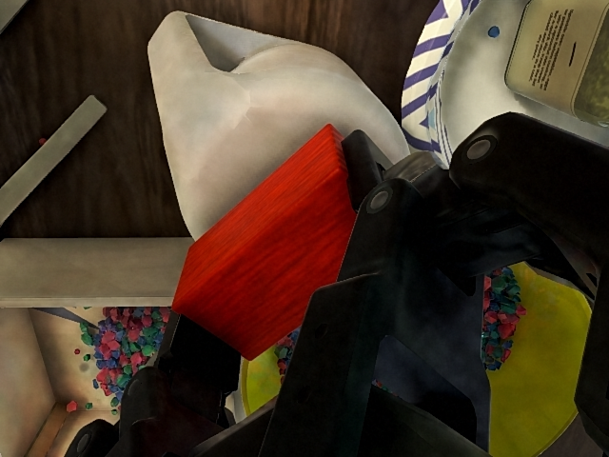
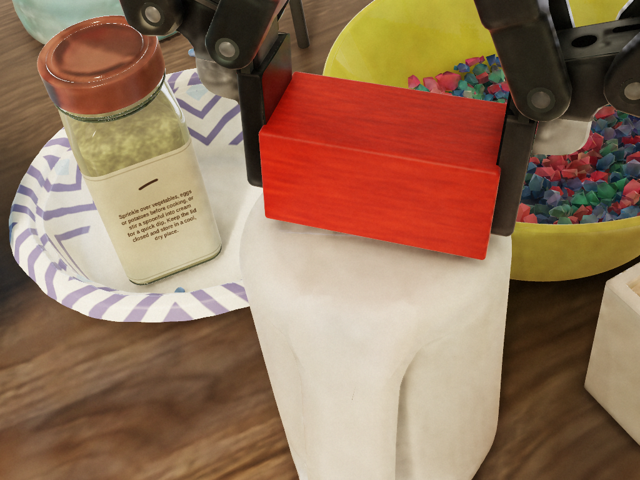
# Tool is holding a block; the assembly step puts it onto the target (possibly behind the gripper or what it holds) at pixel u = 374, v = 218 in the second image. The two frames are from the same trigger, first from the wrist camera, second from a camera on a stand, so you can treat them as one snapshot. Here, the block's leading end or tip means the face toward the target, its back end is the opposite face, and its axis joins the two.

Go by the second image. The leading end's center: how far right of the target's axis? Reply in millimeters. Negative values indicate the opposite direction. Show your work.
Leading end at [384, 204], target at [374, 218]
Gap along the axis ≈ 4.8 mm
Pushed straight on, it lands at [385, 216]
Its miss has a component of 11.3 px right
Scale that way ≈ 3.57 px/mm
Offset = 11.3 / 3.57 = 3.2 mm
Final answer: 3.2
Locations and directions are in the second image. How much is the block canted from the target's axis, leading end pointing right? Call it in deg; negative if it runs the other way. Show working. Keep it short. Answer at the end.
Leading end at [384, 204]
20 mm back along its center line: [386, 146]
If it were straight, that would be at [379, 150]
The difference has a component of 7.5 px right
At about 3.86 px/mm, that's 7.5 / 3.86 = 1.9 mm
Its back end leans asin(1.9 / 20) = 5° that way, so its leading end points left
Final answer: -5
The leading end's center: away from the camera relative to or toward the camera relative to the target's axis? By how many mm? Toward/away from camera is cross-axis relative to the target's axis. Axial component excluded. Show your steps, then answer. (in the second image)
The second image: leading end at [384, 204], target at [374, 218]
The first image: leading end at [288, 219], target at [291, 204]
Let g be the gap along the axis, d the offset away from the second image's camera, and s the offset to the right in the second image
s ≈ 3.2 mm
In the second image it looks 3.6 mm out along the axis: 0.69 g + 0.72 d - 0.01 s = 3.6
In the first image it looks -1.1 mm across the axis (right is positive): 0.88 d - 0.48 s = -1.1
Solving: g = 4.7 mm, d = 0.5 mm
Final answer: Away, 0.5 mm
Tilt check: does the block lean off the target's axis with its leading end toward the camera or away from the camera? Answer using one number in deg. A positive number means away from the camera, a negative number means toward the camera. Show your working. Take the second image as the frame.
Leading end at [384, 204]
20 mm back along its center line: [386, 146]
If it were straight, that would be at [379, 150]
The difference has a component of 3.2 px away from the camera
At about 2.57 px/mm, that's 3.2 / 2.57 = 1.2 mm
Its back end leans asin(1.2 / 20) = 3° that way, so its leading end points toward the camera
Final answer: -3
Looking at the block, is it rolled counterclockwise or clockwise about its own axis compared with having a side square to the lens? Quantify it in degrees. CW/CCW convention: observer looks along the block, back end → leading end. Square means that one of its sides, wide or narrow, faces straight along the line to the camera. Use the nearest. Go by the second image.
Clockwise, 12°
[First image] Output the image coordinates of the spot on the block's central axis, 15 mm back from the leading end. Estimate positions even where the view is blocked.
[288, 246]
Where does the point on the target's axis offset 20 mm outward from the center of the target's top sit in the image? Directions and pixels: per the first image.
[291, 232]
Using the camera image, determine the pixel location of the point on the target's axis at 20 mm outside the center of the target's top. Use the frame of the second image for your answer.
[369, 166]
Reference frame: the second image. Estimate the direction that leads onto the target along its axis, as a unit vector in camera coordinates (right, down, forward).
[0.11, 0.67, 0.73]
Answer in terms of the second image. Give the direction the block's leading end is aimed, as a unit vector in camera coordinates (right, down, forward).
[0.02, 0.72, 0.69]
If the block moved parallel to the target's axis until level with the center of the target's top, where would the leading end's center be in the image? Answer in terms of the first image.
[288, 212]
